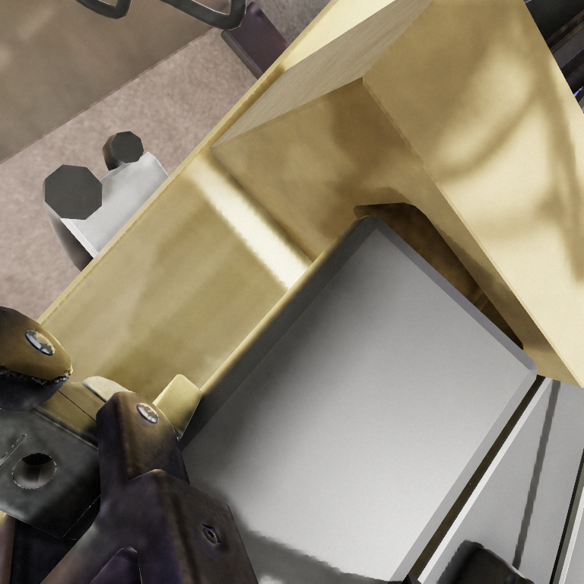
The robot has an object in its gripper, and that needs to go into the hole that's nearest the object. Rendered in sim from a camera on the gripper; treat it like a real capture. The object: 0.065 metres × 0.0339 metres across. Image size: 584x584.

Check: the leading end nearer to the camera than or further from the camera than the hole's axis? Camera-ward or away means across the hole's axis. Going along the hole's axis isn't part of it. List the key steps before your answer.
Leading end at (432, 296), hole at (437, 278)
Gap along the axis ≈ 10.7 mm
Pushed straight in, it lands at (453, 270)
Its miss has a component of 16.7 px nearer to the camera
Scale that way ≈ 1.34 px/mm
Offset = 16.7 / 1.34 = 12.5 mm
So: Nearer

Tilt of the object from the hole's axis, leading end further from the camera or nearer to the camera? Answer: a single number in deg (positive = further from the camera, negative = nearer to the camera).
4

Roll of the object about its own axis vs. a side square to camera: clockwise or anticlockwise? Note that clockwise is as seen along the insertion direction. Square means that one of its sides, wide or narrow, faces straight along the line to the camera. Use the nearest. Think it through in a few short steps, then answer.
Across its leading end, its midline runs from (355, 225) to (509, 367)
Square to the camera, that would run from (348, 235) to (524, 363)
So it's rolled about 15° clockwise
So: Clockwise

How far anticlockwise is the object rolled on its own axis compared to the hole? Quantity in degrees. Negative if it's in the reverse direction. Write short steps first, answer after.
Across its leading end, its midline runs from (355, 225) to (509, 367)
Matched to the hole, that would run from (374, 217) to (482, 364)
So it's rolled about 21° anticlockwise
So: 21

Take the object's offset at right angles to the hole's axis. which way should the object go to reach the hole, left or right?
left

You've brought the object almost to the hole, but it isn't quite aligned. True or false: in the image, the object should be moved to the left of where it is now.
True

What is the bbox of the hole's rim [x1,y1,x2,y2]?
[347, 201, 529, 353]

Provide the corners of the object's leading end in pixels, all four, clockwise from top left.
(338, 239), (375, 206), (545, 364), (479, 369)

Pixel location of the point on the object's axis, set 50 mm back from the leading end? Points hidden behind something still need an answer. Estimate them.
(327, 432)

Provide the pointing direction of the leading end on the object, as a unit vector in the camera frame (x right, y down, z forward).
[0.64, -0.72, 0.29]

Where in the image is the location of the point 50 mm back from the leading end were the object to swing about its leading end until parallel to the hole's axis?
(326, 433)

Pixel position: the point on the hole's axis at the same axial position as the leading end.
(417, 303)
